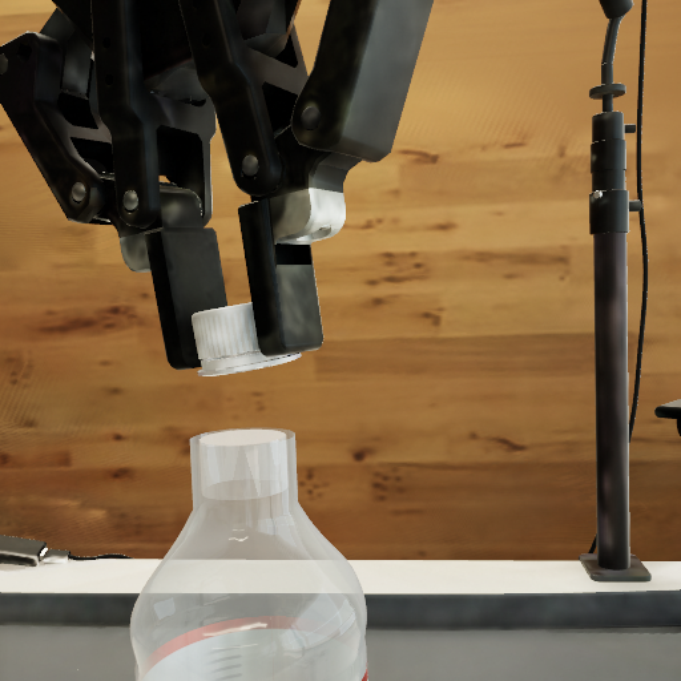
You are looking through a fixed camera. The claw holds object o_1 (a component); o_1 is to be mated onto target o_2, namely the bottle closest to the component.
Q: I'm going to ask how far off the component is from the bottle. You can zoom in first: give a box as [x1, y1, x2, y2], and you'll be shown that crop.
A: [130, 250, 380, 500]
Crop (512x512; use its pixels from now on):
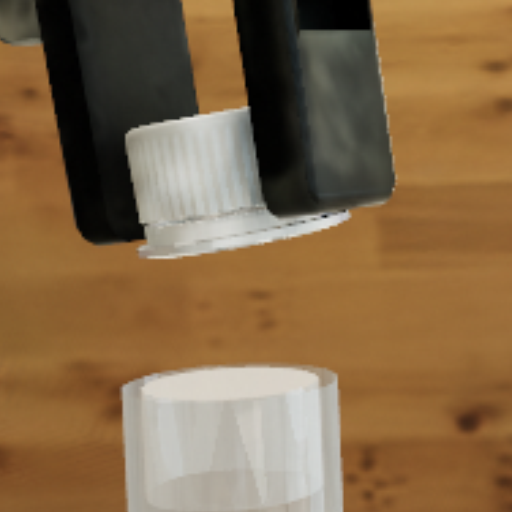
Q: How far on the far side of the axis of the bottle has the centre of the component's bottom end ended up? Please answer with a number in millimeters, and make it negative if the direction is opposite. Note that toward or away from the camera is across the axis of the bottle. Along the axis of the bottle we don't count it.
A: 4.7
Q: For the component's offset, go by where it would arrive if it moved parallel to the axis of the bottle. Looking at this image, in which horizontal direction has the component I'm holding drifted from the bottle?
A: To the right.
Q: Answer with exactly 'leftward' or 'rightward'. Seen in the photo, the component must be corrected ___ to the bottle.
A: leftward
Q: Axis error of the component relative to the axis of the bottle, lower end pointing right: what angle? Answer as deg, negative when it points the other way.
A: 8
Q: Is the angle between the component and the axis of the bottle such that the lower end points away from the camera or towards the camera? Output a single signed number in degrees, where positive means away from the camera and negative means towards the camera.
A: -1
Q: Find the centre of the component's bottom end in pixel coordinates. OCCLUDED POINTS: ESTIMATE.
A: [245, 240]
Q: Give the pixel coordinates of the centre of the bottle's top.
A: [230, 382]
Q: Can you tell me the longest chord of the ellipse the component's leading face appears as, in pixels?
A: 215
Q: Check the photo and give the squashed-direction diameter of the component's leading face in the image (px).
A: 14
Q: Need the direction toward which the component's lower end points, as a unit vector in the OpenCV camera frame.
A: [0.17, 0.98, 0.05]
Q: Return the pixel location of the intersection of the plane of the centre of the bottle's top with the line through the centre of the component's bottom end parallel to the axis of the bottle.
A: [251, 374]
